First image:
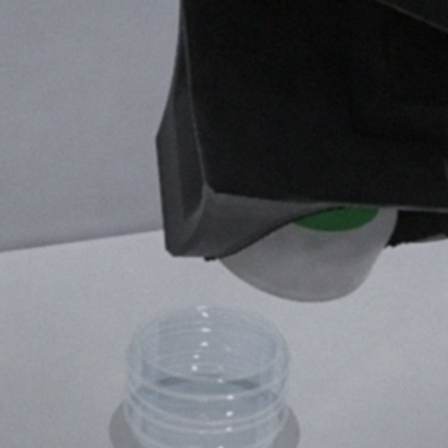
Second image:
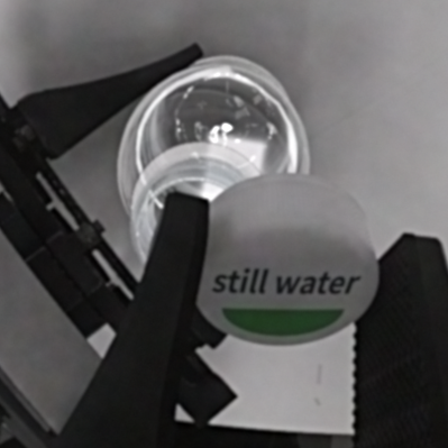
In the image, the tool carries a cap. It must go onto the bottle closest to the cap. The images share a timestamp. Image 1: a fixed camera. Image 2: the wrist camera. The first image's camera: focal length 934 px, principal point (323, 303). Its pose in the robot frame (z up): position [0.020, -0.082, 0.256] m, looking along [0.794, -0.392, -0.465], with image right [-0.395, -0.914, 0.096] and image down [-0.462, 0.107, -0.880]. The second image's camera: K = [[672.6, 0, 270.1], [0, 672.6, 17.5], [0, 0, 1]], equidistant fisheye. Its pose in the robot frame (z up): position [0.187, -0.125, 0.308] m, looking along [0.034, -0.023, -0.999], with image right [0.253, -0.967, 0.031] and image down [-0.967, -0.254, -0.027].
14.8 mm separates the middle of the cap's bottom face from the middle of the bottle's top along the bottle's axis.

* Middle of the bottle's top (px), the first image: (209, 338)
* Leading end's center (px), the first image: (287, 230)
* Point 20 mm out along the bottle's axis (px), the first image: (215, 225)
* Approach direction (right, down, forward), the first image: [-0.10, 0.88, 0.46]
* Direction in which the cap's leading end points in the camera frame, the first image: [-0.35, 0.62, 0.70]
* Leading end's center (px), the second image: (282, 242)
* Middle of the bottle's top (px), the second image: (195, 235)
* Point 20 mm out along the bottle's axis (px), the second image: (186, 268)
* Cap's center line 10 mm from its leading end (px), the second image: (285, 282)
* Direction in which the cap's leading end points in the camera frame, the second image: [-0.04, -0.40, 0.92]
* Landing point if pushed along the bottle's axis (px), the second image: (278, 220)
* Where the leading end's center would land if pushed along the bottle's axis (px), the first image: (280, 307)

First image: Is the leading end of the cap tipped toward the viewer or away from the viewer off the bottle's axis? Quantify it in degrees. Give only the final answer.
20° away

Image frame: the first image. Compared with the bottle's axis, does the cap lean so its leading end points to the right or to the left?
Left

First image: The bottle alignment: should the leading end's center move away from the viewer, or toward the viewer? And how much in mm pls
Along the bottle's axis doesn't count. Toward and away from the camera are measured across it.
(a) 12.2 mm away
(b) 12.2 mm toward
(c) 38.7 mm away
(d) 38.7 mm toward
b

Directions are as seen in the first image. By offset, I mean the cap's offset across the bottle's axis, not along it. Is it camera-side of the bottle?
No.
